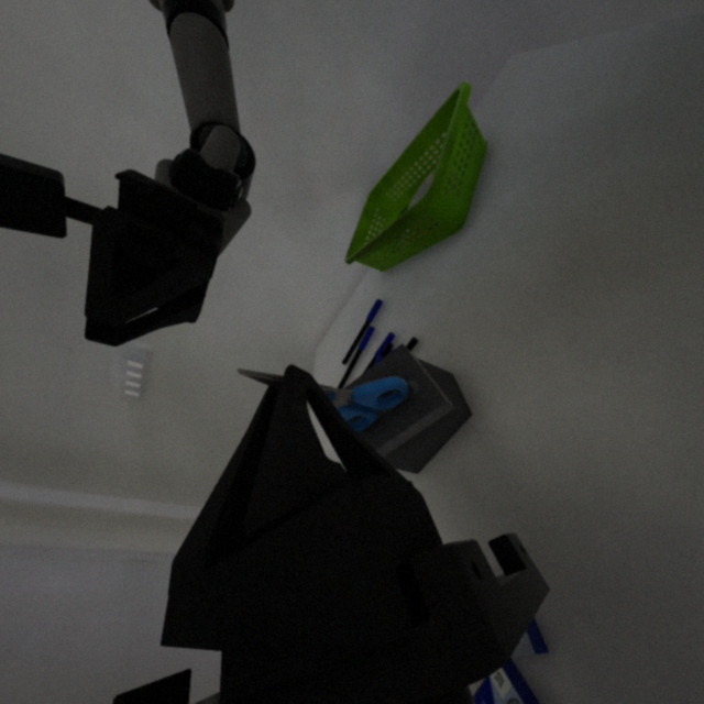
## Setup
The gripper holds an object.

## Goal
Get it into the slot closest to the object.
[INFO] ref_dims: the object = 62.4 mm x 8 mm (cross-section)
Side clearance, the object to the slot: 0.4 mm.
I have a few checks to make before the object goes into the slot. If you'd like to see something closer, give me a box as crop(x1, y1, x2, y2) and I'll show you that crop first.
crop(130, 220, 450, 540)
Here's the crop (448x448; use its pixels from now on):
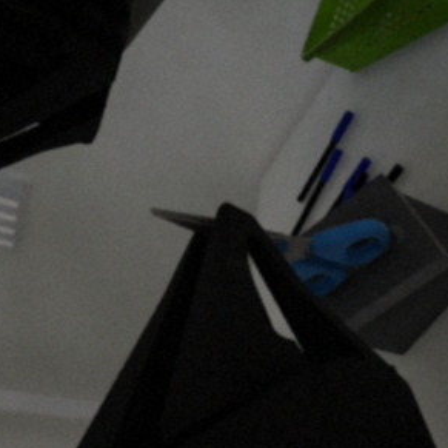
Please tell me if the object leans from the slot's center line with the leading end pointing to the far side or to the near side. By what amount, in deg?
5° to the near side
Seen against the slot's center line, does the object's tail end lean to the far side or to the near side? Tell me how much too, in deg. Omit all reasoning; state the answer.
5° to the far side
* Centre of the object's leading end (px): (353, 266)
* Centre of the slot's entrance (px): (350, 265)
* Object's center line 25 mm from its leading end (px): (332, 260)
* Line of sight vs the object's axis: 27°
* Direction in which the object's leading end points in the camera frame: [0.53, 0.29, 0.80]
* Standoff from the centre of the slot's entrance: 0.39 cm
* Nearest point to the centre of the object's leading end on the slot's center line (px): (347, 265)
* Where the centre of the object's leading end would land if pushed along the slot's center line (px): (356, 266)
